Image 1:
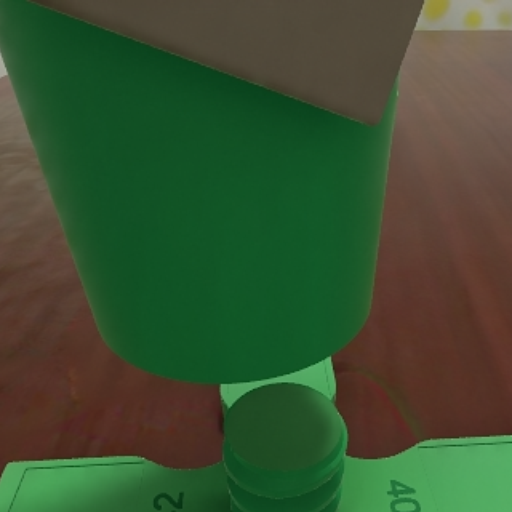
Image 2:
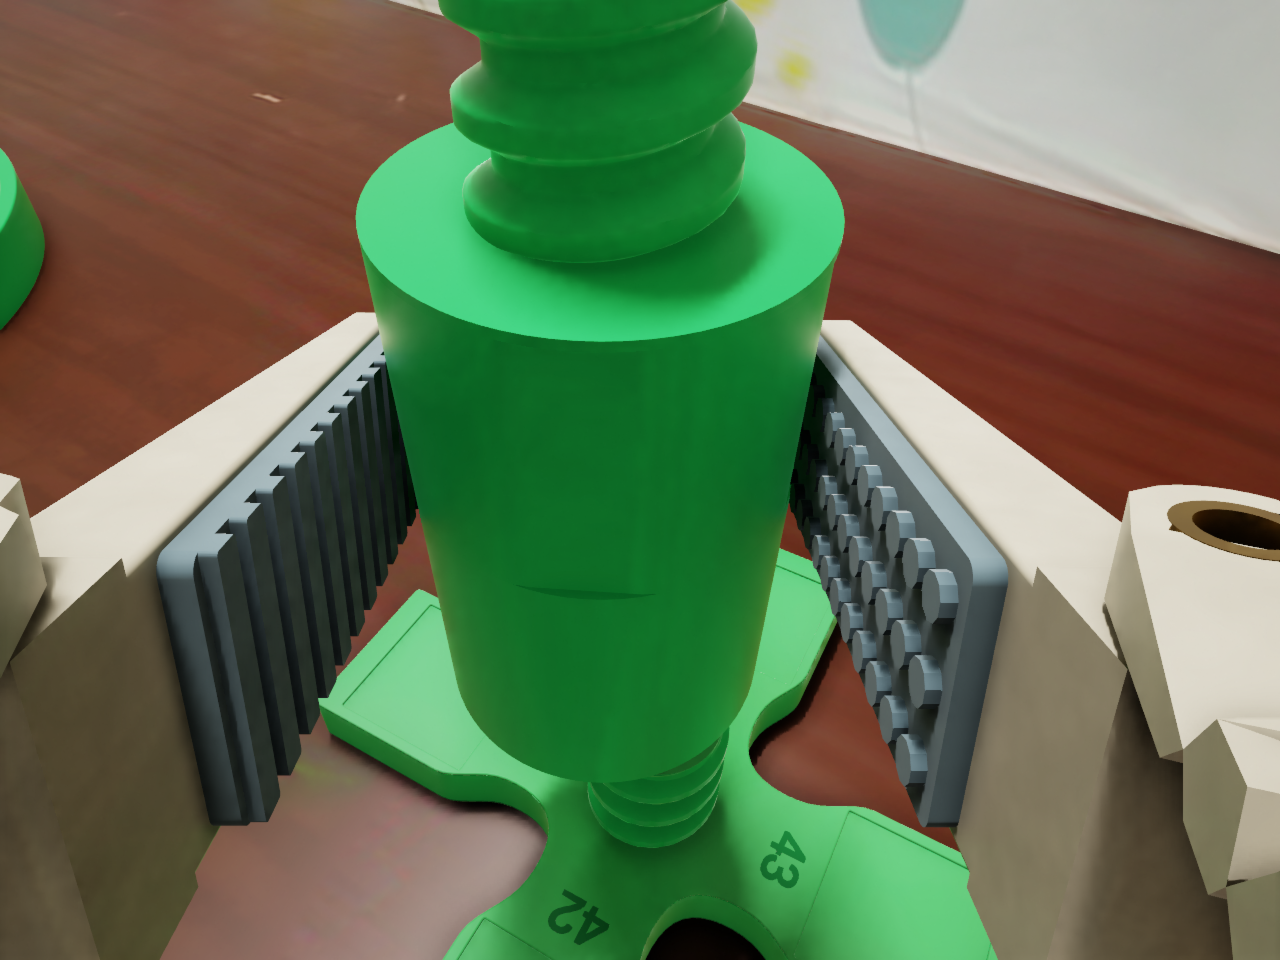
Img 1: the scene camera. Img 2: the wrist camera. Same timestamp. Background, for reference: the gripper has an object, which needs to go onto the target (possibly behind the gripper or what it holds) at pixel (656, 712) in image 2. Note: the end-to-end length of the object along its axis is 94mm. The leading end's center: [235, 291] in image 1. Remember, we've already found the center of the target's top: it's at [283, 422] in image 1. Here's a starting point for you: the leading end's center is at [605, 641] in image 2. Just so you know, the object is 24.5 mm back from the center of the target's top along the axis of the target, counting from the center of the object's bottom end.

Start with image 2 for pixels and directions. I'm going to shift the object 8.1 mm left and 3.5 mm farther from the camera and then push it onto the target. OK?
Not yet. That move goes the wrong way. Shift the object 8.1 mm right and 3.5 mm farther from the camera. Then guide it straight on.
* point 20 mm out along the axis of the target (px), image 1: [281, 335]
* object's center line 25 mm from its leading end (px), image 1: [216, 112]
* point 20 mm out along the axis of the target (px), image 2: [662, 641]
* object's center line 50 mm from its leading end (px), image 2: [603, 353]
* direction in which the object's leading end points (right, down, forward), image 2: [-0.02, 0.71, 0.71]
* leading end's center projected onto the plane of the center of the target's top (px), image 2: [605, 730]
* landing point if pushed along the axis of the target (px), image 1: [246, 401]
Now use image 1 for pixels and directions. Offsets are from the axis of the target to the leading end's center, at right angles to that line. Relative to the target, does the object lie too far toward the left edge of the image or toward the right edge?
It lies too far toward the left edge.
